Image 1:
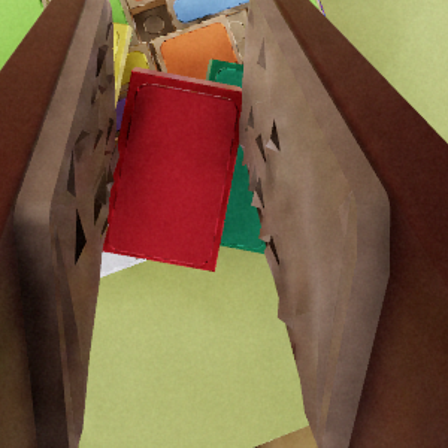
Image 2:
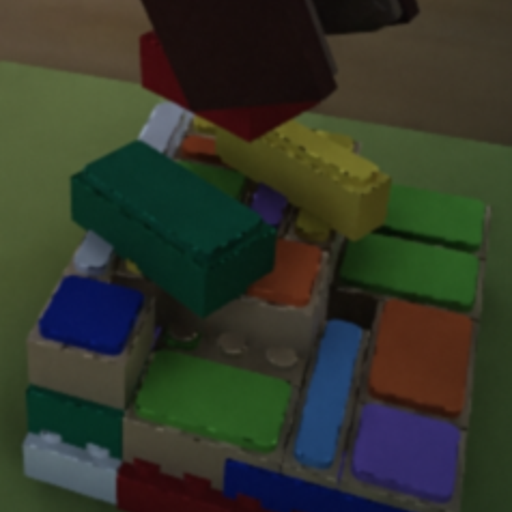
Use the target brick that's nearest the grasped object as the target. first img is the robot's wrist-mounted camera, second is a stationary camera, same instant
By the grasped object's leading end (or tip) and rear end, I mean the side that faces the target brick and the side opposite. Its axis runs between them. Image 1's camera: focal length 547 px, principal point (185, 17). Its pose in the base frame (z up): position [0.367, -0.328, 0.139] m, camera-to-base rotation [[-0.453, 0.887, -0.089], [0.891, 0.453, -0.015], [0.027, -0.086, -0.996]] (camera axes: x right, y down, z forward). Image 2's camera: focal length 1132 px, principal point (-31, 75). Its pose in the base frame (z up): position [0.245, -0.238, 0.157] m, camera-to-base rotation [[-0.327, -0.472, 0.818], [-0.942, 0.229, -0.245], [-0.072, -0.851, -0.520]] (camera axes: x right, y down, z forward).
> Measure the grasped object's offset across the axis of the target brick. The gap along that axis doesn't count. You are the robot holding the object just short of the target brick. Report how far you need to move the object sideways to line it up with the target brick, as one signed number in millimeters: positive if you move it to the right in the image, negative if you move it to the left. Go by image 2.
-8.7 mm
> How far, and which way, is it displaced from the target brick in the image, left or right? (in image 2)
8.7 mm right
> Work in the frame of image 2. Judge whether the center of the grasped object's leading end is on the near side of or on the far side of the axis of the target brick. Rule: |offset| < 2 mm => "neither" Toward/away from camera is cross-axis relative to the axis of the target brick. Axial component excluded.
Far side
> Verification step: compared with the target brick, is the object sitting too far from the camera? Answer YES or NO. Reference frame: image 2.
YES
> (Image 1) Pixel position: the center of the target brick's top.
(241, 157)
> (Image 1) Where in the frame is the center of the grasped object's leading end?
(172, 155)
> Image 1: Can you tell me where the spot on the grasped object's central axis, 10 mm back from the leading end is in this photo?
(173, 172)
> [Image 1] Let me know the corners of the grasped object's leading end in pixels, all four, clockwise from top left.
(135, 66), (238, 86), (209, 244), (104, 225)
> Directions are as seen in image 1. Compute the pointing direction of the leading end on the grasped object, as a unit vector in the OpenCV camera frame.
[-0.04, 0.03, 1.00]
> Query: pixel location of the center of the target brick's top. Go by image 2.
(169, 192)
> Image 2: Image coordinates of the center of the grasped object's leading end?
(228, 94)
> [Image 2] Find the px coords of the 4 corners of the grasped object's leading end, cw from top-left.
(141, 86), (209, 52), (320, 103), (249, 143)
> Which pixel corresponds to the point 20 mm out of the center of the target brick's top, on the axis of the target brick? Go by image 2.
(172, 88)
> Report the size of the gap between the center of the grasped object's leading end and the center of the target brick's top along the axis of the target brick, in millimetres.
13.7
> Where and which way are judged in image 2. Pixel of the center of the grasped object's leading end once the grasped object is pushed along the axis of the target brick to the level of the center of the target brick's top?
(224, 163)
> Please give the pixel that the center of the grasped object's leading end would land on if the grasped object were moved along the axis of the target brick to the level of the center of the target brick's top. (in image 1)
(171, 142)
